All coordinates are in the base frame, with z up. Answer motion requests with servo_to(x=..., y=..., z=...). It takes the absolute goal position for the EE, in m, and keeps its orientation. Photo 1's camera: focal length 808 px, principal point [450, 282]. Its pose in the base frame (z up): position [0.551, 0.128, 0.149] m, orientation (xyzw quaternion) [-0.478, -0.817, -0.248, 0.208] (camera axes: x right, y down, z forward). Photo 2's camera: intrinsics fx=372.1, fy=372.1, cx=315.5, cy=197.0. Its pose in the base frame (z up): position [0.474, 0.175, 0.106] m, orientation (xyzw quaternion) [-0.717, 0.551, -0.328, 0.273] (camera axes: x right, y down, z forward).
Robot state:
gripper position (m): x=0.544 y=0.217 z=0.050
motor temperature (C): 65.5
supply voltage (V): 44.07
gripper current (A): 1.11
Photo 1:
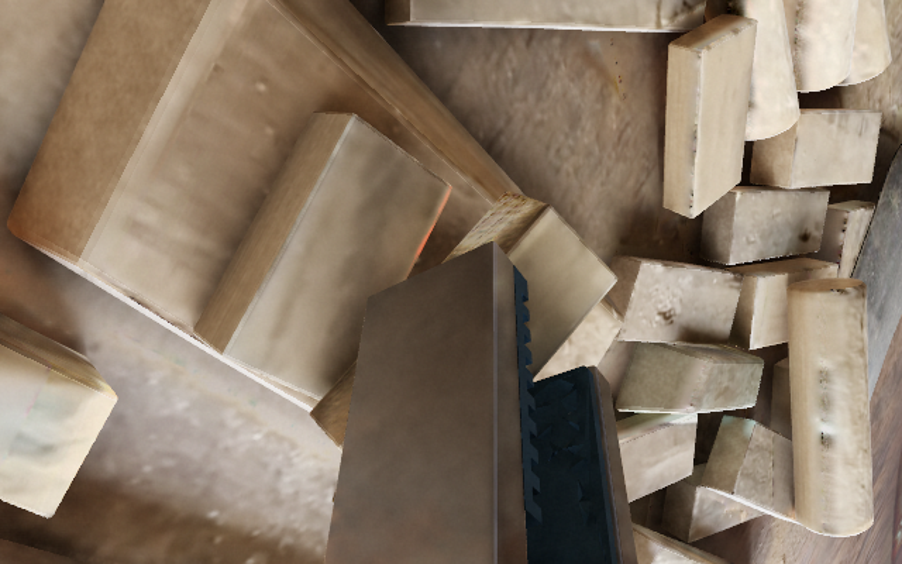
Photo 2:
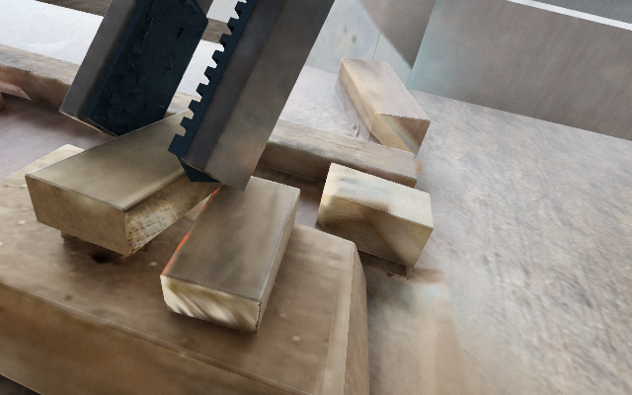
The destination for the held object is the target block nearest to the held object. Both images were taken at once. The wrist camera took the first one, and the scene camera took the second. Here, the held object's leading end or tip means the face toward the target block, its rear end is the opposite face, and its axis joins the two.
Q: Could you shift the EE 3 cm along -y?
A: servo_to(x=0.544, y=0.187, z=0.050)
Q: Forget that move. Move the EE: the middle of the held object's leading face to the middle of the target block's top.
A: servo_to(x=0.543, y=0.196, z=0.045)
